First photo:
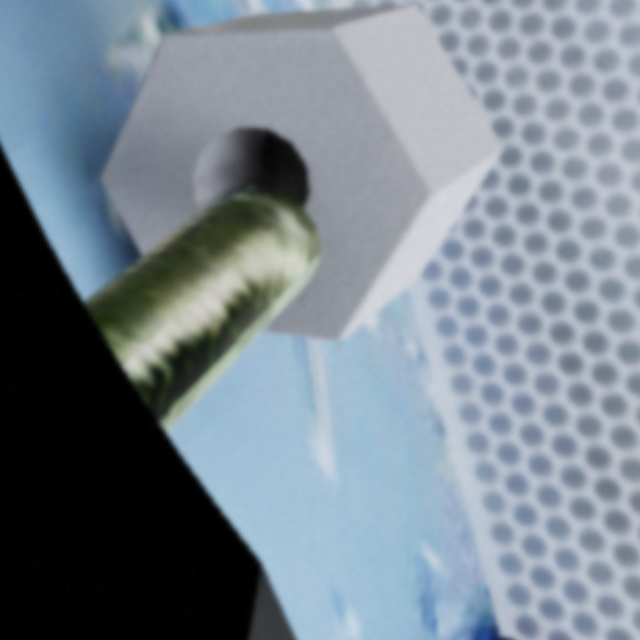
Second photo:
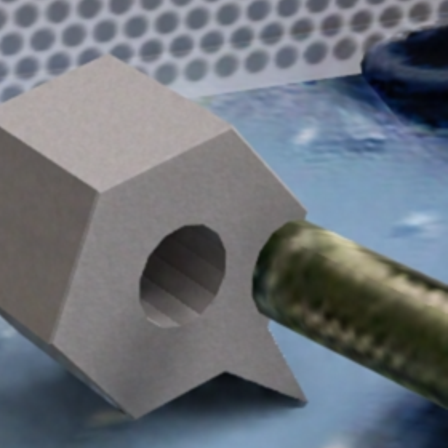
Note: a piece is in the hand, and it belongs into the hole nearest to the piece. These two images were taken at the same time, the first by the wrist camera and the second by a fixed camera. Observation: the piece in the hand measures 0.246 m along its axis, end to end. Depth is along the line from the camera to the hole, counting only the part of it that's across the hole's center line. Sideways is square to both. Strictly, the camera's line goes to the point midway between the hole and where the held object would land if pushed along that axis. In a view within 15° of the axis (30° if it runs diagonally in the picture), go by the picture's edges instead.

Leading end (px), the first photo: (258, 244)
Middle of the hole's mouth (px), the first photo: (249, 185)
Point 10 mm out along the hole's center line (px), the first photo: (229, 194)
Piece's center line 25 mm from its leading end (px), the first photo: (210, 287)
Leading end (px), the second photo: (287, 269)
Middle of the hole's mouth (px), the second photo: (182, 276)
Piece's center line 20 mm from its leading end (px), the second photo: (348, 298)
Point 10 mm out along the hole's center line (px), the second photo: (207, 292)
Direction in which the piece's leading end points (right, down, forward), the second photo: [-0.60, -0.33, 0.72]
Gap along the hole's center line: 27 mm
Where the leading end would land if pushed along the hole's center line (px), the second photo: (218, 226)
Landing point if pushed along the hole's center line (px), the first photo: (309, 215)
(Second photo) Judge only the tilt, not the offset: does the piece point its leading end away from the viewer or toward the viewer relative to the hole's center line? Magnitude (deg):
Toward, 3°
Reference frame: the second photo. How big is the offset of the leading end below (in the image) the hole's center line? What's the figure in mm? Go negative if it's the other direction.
-15
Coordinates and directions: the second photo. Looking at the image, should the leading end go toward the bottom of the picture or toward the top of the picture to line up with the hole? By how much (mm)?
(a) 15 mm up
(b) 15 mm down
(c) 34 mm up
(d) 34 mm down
b
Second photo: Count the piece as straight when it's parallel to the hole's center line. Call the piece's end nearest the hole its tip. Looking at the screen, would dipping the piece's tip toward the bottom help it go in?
No
